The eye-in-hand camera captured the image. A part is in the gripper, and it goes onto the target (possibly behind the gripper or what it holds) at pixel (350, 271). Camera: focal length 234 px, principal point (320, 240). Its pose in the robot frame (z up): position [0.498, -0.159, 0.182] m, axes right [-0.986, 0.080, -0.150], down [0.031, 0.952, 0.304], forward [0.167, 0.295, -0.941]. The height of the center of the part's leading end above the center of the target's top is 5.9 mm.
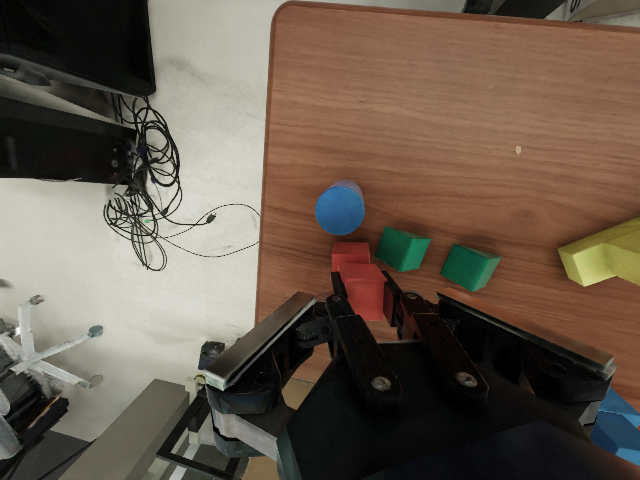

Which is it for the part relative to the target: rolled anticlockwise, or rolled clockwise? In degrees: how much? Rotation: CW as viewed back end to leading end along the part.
clockwise, 3.9 degrees

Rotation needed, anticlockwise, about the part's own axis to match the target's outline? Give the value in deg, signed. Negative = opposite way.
+3.9

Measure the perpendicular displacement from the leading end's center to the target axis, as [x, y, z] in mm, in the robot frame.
[3.6, -5.5, 0.0]

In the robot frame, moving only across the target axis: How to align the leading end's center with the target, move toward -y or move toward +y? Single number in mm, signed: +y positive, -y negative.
-5.5

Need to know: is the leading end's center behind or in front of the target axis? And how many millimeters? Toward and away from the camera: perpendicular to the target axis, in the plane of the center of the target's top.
behind, 5.3 mm

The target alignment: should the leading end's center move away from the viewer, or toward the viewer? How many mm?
toward, 5.3 mm

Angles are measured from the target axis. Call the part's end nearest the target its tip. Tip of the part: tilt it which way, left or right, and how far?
10.1° to the right

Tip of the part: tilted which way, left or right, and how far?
10.1° to the left

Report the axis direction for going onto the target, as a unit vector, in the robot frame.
[0.00, 0.00, -1.00]

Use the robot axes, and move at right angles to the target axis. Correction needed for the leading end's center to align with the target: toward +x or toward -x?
+x

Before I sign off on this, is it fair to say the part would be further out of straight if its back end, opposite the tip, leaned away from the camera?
No

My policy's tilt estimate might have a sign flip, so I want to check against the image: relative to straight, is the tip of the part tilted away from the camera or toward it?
The tip is tilted away from the camera.

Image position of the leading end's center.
(355, 281)

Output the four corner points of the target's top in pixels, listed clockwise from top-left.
(331, 253), (370, 254), (368, 289), (331, 287)

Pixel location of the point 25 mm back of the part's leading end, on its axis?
(361, 296)

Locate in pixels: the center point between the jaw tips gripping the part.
(357, 283)

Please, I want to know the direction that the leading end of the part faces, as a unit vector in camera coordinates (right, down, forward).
[-0.03, -0.23, 0.97]

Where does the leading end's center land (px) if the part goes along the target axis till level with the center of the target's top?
(355, 278)

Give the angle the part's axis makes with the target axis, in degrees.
11.2 degrees
